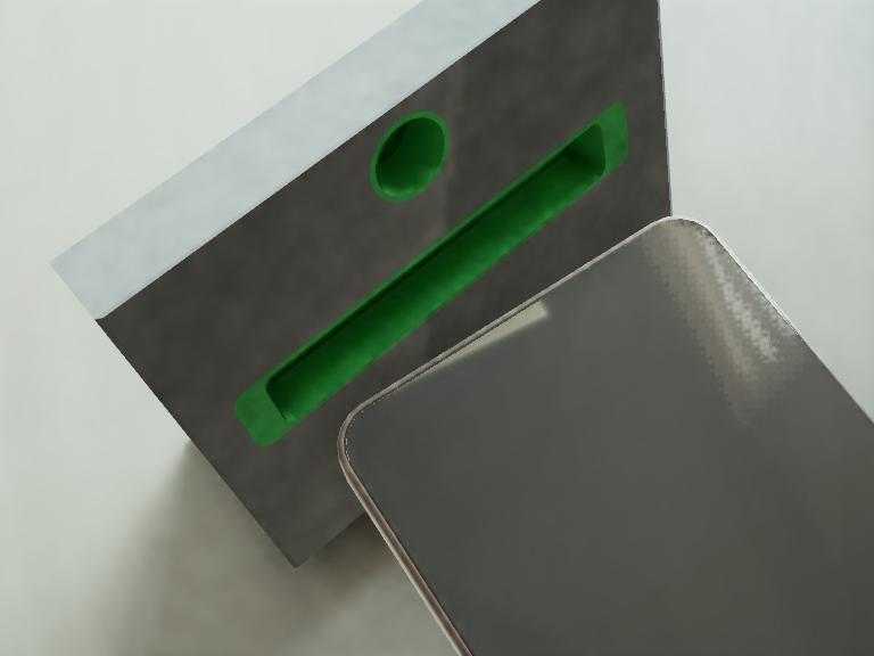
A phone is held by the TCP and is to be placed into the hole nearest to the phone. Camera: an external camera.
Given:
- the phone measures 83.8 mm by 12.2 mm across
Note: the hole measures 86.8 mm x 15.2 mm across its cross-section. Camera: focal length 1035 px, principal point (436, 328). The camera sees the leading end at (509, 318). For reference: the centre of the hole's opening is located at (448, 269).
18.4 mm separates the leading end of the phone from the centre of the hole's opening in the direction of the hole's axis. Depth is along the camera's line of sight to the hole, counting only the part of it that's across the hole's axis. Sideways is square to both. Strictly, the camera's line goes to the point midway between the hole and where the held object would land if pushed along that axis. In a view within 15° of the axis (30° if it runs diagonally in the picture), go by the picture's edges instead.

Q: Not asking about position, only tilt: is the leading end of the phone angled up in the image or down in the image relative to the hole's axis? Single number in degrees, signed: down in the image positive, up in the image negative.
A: -14

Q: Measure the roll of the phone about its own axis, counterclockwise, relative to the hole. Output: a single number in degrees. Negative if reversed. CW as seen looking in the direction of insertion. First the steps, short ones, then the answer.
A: Across its leading end, its midline runs from (339, 424) to (667, 219)
Matched to the hole, that would run from (339, 425) to (667, 218)
So it's rolled about 1° clockwise
So: -1

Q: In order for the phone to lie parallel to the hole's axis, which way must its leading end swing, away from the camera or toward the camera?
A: away
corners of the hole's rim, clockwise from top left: (261, 383), (600, 119), (607, 171), (288, 426)
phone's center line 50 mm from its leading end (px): (673, 540)
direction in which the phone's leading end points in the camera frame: [-0.55, -0.78, 0.30]
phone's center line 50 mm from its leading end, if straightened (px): (713, 482)
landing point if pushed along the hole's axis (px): (449, 269)
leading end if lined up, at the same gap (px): (508, 318)
